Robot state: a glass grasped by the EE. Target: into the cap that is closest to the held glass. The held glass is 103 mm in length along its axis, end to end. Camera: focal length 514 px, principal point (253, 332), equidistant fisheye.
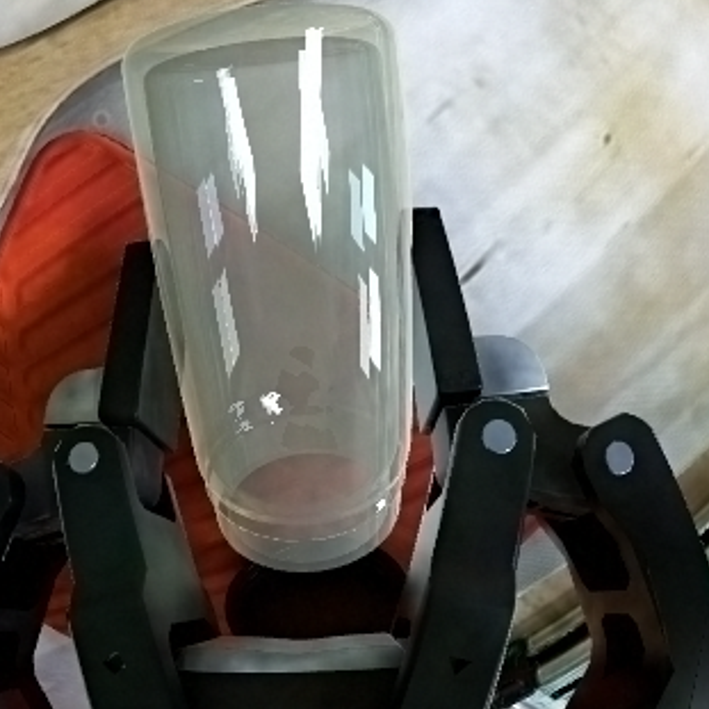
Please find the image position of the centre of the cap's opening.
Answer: (316, 594)
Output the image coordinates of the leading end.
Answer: (308, 502)
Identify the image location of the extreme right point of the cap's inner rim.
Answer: (404, 581)
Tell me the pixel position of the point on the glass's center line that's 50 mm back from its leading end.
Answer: (290, 312)
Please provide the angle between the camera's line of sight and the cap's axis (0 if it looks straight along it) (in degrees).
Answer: 43°
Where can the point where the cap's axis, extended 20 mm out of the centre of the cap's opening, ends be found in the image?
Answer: (310, 541)
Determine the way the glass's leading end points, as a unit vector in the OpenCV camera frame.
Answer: [0.12, 0.90, 0.41]
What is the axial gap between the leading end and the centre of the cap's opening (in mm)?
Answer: 30 mm
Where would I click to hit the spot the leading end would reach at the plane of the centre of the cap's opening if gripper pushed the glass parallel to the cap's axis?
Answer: (317, 585)
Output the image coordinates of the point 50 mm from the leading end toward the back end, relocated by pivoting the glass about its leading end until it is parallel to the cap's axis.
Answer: (283, 303)
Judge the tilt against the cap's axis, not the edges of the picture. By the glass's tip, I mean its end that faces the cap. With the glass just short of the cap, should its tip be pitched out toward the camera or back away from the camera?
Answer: Out toward the camera
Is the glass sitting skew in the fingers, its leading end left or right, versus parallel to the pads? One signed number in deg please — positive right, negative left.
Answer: -1
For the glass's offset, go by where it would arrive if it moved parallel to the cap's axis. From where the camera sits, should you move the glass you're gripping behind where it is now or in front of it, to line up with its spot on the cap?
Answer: In front
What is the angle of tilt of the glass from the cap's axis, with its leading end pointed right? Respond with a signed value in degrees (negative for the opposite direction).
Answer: -1
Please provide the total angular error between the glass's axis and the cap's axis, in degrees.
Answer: 7°
